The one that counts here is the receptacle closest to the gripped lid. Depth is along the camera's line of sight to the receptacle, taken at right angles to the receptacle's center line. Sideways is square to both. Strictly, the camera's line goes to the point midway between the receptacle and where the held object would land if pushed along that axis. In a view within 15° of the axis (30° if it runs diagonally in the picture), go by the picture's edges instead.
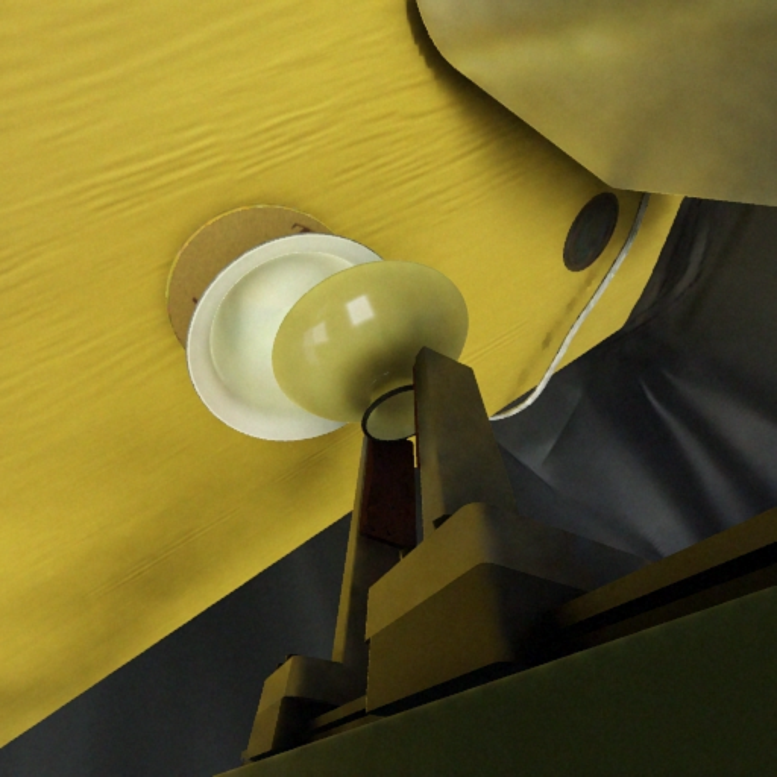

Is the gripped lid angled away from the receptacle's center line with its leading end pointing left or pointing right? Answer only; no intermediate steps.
Right
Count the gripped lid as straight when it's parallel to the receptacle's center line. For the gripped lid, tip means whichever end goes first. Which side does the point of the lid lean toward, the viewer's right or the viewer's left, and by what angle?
The viewer's right, 14°
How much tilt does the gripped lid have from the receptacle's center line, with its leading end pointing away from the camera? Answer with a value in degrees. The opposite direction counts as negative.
-4
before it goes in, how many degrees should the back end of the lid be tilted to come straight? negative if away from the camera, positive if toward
+4°
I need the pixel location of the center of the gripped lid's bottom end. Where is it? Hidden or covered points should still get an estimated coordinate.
[375, 353]
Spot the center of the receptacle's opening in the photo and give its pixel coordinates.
[315, 353]
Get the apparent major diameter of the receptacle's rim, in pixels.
222
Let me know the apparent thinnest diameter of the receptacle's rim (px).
189
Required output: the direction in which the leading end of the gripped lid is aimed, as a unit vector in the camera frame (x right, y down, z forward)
[-0.31, -0.72, 0.62]
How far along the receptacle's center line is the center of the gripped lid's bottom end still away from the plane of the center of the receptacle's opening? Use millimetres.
18.5 mm
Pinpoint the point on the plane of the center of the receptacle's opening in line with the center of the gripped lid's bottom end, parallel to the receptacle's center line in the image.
[355, 332]
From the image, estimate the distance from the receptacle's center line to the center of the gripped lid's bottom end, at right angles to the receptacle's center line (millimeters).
18.3
